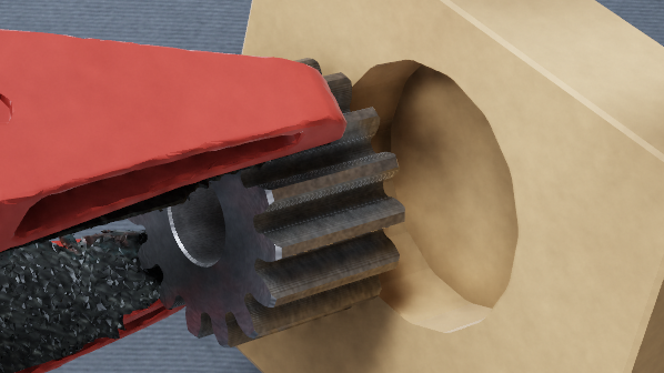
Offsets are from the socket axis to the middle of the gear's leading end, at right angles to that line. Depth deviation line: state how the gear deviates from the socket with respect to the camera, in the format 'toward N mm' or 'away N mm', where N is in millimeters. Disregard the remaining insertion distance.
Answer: away 19.7 mm
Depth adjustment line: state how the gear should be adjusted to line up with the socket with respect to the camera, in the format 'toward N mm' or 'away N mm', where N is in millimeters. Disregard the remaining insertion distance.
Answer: toward 19.7 mm
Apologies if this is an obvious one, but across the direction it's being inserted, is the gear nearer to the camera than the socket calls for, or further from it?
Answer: further
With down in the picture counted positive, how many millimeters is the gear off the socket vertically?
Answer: -6.3 mm
